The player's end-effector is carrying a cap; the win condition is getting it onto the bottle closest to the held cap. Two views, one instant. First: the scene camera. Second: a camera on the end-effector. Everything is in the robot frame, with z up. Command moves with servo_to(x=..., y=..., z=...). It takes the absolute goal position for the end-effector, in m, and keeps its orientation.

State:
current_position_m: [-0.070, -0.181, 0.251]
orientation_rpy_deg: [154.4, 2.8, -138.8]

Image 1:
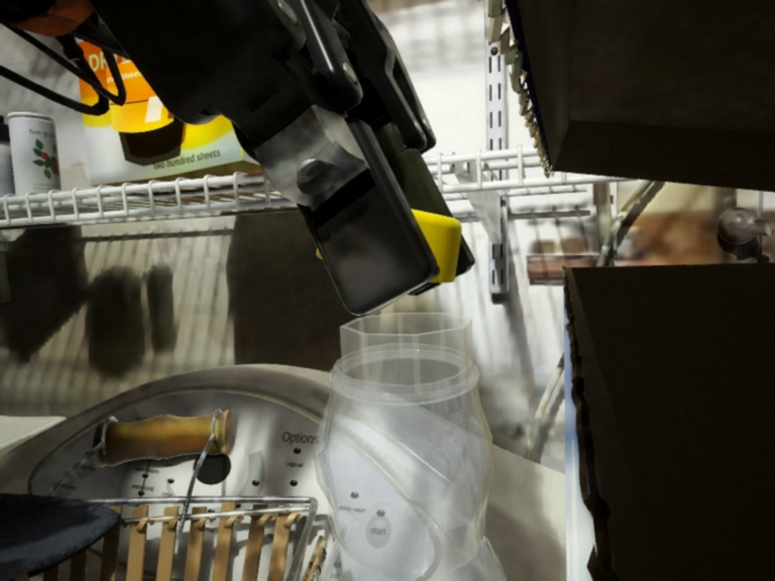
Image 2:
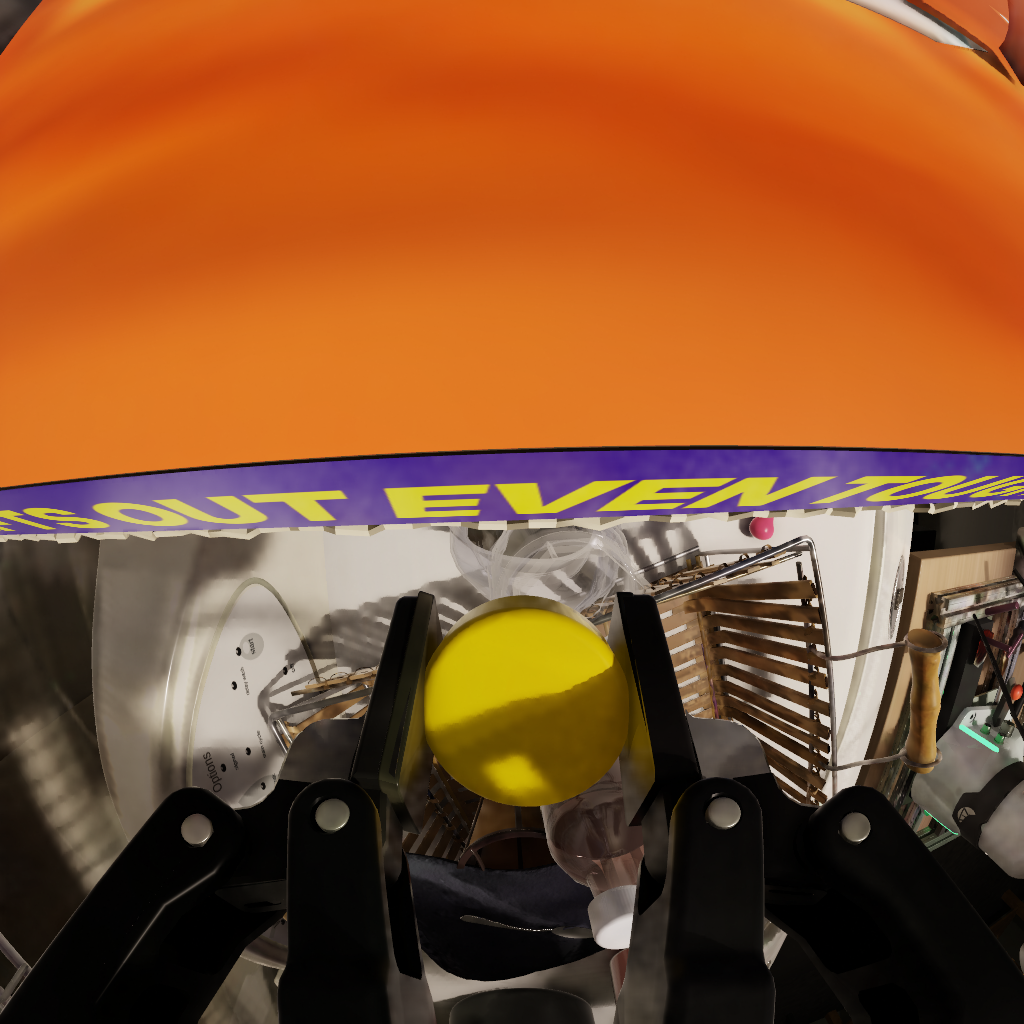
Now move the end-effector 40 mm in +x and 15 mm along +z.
servo_to(x=-0.030, y=-0.181, z=0.266)
